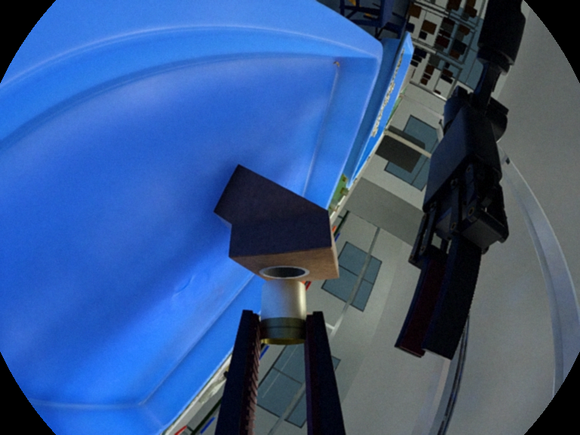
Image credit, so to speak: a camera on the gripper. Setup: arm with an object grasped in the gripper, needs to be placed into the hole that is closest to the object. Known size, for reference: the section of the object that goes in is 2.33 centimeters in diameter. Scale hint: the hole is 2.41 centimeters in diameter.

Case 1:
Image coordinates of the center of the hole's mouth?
[284, 272]
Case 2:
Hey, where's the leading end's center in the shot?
[283, 287]
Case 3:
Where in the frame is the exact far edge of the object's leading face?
[283, 294]
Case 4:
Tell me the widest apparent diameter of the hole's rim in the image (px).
42 px
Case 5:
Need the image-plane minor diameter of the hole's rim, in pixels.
10 px
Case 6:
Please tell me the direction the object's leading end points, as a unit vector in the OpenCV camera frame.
[-0.01, -0.75, 0.66]
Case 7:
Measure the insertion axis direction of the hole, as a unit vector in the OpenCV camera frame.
[-0.01, -0.88, 0.48]
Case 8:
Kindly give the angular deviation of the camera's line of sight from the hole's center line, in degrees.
76 degrees
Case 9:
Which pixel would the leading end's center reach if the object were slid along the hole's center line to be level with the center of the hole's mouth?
[283, 270]
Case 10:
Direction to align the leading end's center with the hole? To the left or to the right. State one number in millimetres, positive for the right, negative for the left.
0.4
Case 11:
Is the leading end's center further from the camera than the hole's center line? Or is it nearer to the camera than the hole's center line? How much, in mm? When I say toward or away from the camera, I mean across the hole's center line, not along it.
Can't tell exactly from this view: somewhere between 7.0 mm nearer and 3.0 mm further. I'd look again from closer, or from another side.
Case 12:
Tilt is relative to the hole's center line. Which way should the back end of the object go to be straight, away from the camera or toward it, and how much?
Away from the camera, 12 degrees.
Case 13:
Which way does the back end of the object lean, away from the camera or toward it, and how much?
Toward the camera, 12 degrees.
